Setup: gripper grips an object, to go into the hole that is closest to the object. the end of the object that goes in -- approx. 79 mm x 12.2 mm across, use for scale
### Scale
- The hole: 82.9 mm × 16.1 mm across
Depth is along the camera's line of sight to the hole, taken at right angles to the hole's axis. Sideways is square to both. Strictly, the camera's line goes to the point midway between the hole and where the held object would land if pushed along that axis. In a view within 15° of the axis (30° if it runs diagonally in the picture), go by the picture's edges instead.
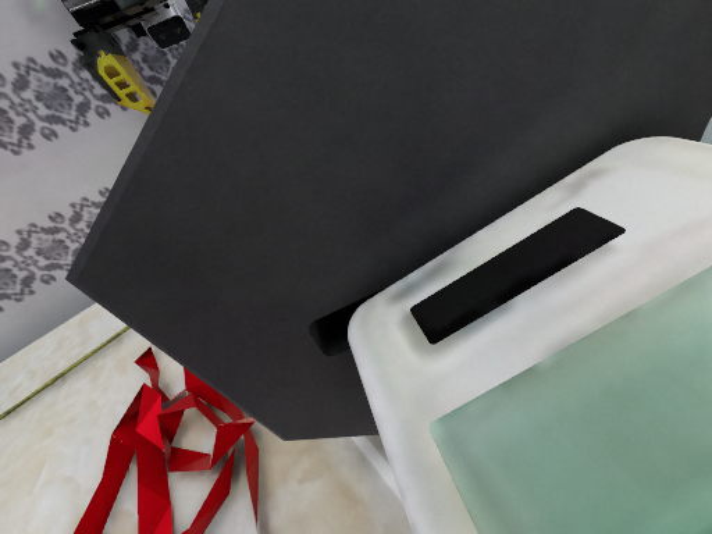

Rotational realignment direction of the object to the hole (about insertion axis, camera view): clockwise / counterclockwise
clockwise
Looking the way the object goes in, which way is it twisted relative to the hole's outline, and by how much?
Counterclockwise, 11°
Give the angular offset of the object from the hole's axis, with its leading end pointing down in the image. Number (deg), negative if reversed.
-1
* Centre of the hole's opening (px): (459, 277)
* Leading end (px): (485, 242)
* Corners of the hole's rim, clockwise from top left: (303, 324), (604, 188), (590, 238), (327, 359)
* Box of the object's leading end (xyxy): [348, 134, 626, 330]
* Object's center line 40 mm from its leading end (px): (671, 393)
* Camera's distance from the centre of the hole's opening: 8.1 cm
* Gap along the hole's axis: 1.2 mm
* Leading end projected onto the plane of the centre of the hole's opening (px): (481, 240)
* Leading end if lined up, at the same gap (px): (462, 280)
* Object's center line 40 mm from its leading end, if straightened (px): (676, 391)
